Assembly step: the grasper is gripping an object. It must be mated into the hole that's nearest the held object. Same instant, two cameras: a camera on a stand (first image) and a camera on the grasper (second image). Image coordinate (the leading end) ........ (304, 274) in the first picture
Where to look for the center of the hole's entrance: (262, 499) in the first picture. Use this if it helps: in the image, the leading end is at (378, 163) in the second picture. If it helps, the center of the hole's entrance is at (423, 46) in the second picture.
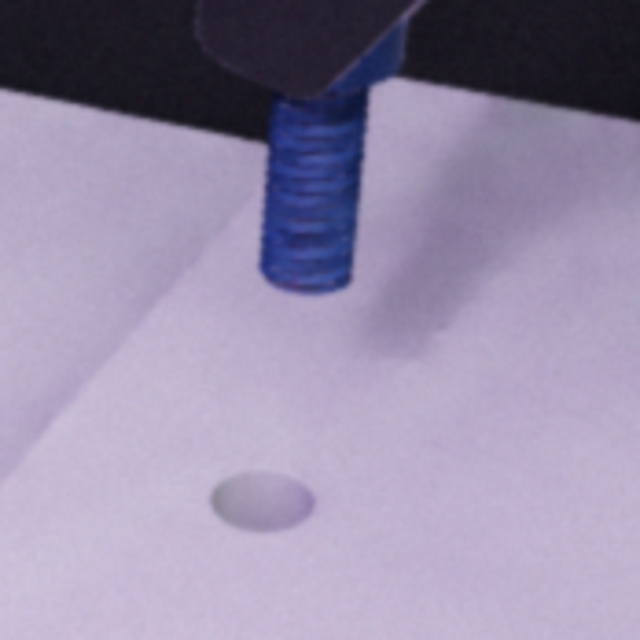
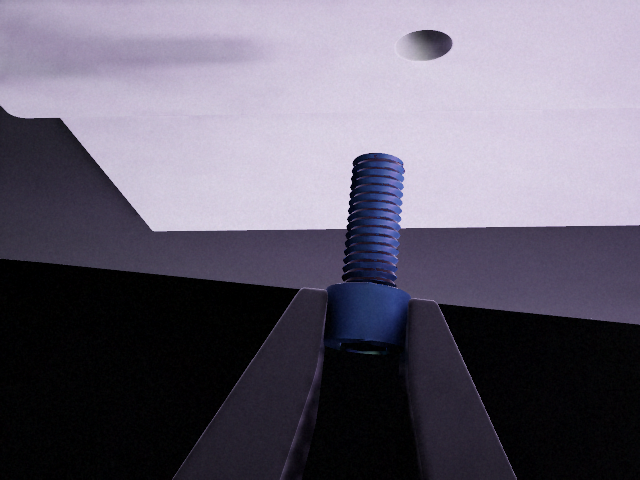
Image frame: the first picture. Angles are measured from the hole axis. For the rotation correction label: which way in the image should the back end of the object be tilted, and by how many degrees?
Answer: Left, 2.1°

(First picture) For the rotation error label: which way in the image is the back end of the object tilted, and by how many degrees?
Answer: Right, 2.1°
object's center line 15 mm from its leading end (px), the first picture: (318, 117)
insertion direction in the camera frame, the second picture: [0.00, -0.96, 0.29]

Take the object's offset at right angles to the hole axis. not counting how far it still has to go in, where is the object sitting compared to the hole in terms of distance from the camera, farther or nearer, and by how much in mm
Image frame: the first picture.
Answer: farther, 7.1 mm
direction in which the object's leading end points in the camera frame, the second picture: [0.10, -0.95, 0.29]
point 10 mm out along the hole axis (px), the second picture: (426, 103)
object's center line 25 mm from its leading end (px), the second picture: (365, 327)
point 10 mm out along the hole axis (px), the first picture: (265, 411)
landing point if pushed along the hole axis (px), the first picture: (296, 453)

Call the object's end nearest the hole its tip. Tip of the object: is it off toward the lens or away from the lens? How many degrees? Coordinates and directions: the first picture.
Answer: Toward the lens, 5.6°

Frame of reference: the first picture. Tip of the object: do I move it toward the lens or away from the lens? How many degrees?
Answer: Away from the lens, 5.6°
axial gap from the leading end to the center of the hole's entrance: 19.8 mm
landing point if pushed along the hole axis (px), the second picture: (375, 48)
